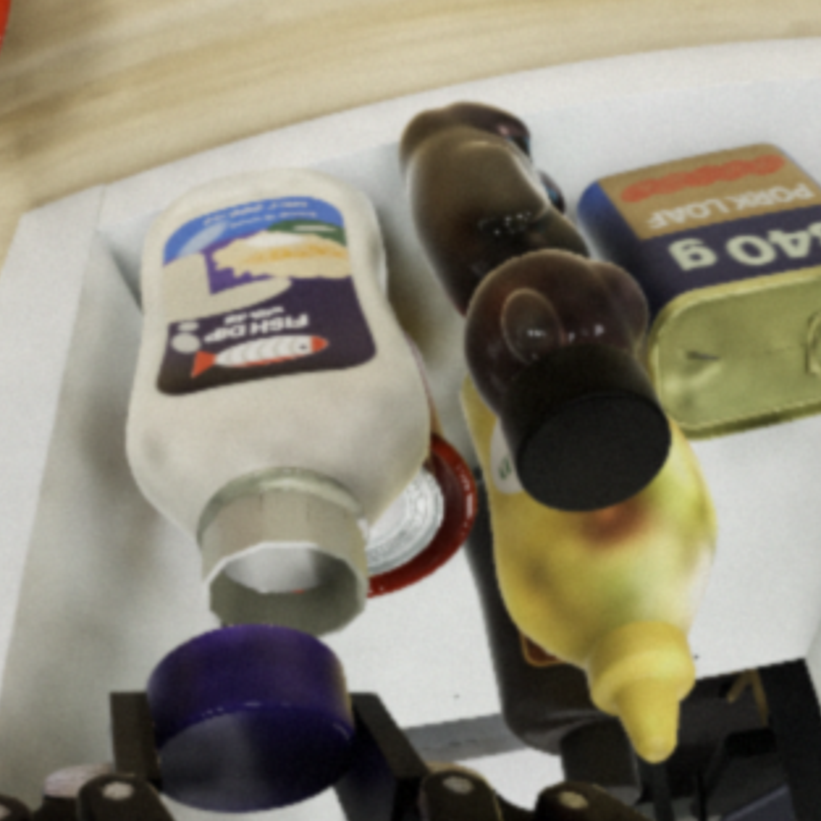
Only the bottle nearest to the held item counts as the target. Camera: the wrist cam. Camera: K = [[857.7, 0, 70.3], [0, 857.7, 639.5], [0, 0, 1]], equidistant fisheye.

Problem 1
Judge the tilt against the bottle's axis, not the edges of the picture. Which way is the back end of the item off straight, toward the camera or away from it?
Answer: Toward the camera, by 3°.
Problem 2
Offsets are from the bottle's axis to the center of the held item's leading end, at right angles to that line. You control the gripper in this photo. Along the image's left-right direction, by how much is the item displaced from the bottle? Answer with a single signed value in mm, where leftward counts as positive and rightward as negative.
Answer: +8.8 mm
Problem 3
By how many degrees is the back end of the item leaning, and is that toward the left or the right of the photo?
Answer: 6°, toward the right.
